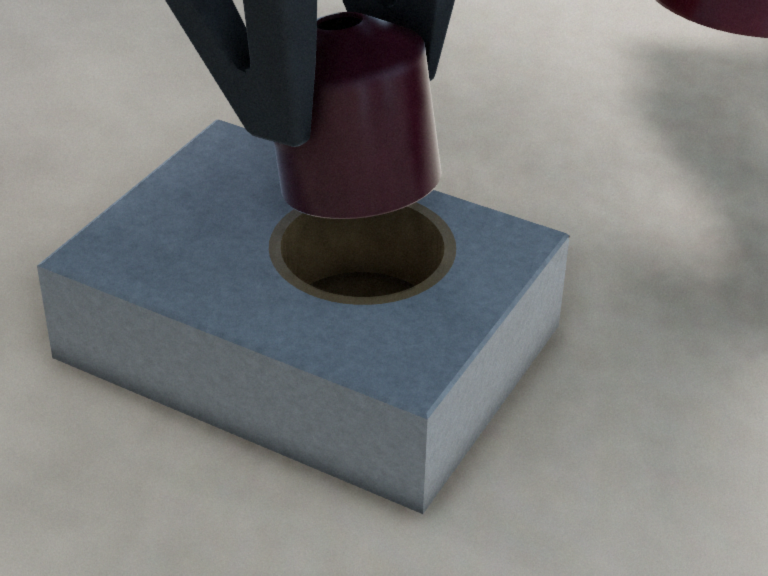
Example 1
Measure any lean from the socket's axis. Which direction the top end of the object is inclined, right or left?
It is inclined to the left.
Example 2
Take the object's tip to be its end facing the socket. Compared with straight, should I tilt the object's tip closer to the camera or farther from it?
Farther from the camera.
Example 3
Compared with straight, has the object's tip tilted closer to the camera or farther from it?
Closer to the camera.
